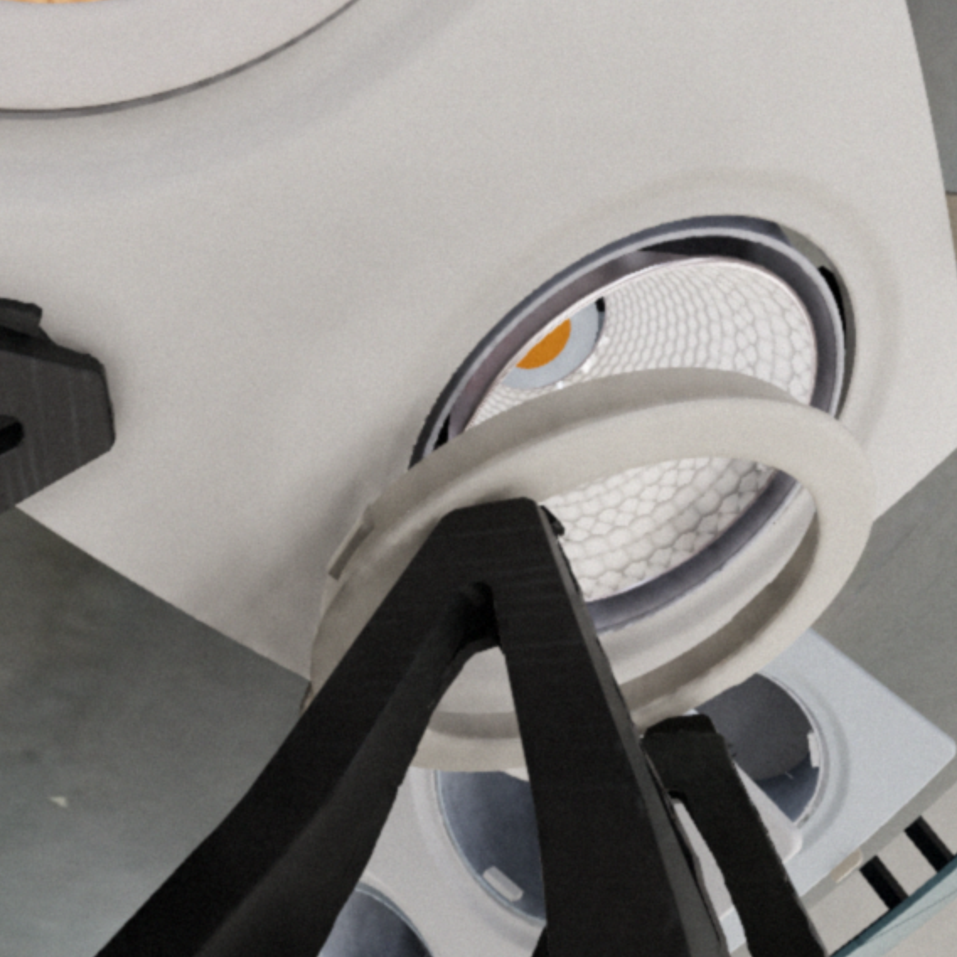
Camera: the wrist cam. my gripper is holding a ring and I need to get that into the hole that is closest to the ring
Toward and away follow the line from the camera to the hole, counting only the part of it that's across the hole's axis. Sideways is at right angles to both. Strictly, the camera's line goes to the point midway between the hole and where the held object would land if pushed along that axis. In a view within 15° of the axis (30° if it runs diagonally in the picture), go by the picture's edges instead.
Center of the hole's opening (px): [665, 468]
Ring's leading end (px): [591, 576]
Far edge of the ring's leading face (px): [674, 662]
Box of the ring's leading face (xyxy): [320, 365, 828, 715]
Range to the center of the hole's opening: 14.4 cm
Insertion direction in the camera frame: [-0.45, -0.54, 0.71]
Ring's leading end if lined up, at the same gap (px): [707, 519]
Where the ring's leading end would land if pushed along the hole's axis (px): [553, 520]
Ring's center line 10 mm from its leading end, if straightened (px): [624, 624]

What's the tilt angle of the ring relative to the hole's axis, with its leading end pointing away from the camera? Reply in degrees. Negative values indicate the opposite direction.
-0.6

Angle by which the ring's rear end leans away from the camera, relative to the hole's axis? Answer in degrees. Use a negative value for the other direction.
0.6

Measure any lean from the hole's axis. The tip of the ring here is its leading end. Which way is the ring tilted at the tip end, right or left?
Right

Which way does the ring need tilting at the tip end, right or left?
Left
